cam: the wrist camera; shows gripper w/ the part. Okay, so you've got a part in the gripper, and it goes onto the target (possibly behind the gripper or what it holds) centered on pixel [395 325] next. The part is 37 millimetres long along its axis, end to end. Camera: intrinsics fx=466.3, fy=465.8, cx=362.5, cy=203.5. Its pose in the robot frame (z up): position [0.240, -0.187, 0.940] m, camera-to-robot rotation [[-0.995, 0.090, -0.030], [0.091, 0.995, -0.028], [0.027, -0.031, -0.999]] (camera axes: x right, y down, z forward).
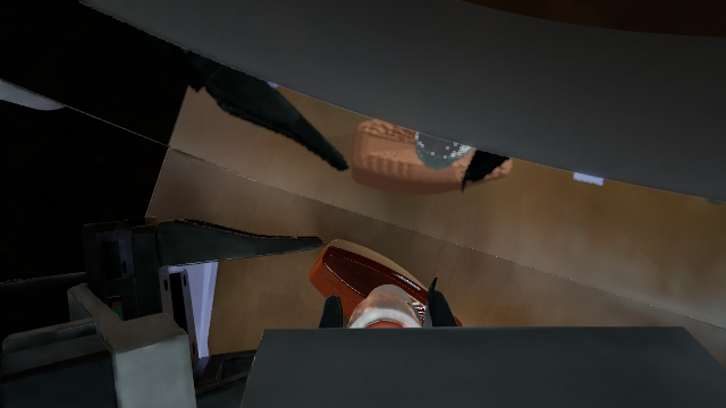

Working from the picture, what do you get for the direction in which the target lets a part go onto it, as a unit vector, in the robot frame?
[0.00, 0.00, -1.00]
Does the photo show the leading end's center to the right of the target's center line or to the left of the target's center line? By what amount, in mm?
left, 4.1 mm
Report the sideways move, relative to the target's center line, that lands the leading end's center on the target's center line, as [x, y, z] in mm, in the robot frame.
[-4.1, 0.2, 0.0]
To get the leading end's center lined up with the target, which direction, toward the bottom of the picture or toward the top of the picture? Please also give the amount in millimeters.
up, 0.2 mm
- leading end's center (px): (383, 328)
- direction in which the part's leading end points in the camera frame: [0.03, 0.09, 1.00]
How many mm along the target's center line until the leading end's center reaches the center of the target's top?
Can't tell exactly from nearly end-on: about 0 to 5 mm. A side view would settle it.
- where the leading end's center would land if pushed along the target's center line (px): (383, 326)
